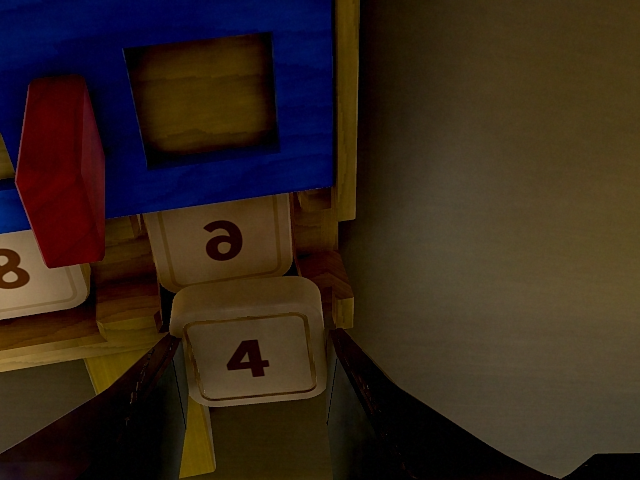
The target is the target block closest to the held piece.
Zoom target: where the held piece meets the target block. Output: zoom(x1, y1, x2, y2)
zoom(60, 70, 410, 420)
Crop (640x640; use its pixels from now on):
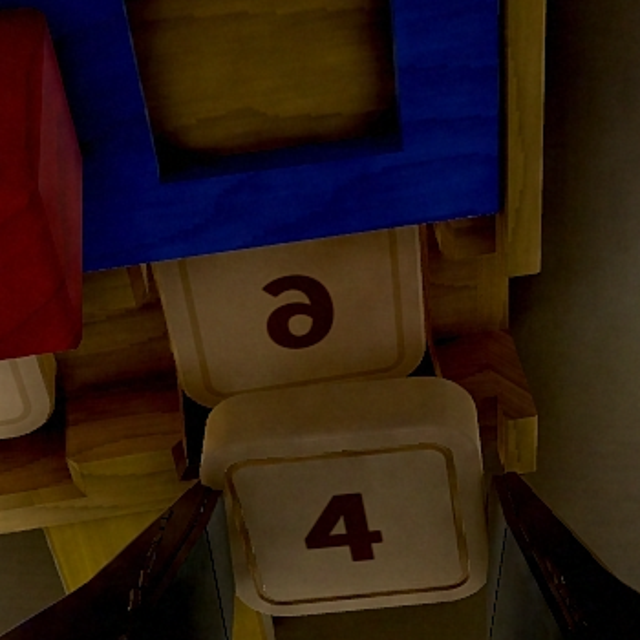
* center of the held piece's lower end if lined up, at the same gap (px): (313, 406)
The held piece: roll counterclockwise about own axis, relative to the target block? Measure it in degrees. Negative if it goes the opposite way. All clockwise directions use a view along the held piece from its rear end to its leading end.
+3
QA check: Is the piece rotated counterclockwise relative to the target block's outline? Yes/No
Yes
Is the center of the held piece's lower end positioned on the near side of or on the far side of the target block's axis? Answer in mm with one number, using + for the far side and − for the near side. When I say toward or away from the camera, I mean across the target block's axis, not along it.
+11.5
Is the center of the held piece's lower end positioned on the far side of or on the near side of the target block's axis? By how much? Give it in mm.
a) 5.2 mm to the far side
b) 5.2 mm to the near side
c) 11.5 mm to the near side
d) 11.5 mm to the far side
d
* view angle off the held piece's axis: 47 degrees
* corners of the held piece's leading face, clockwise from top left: (195, 394), (471, 367), (492, 546), (247, 569)
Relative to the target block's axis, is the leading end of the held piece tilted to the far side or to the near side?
far side
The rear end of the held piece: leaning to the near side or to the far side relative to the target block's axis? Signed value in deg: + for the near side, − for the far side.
+2
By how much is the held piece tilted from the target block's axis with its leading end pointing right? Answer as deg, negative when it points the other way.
+9
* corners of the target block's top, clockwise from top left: (142, 229), (418, 190), (429, 381), (187, 420)
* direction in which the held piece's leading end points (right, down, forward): [-0.05, -0.65, 0.76]
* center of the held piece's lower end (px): (352, 475)
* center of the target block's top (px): (297, 311)
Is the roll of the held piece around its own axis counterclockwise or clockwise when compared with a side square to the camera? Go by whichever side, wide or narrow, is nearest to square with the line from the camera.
counterclockwise
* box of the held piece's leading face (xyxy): [195, 367, 492, 569]
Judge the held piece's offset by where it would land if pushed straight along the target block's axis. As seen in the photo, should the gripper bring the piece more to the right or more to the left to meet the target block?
It should bring it more to the left.
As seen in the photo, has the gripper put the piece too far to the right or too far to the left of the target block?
It has put it too far to the right.
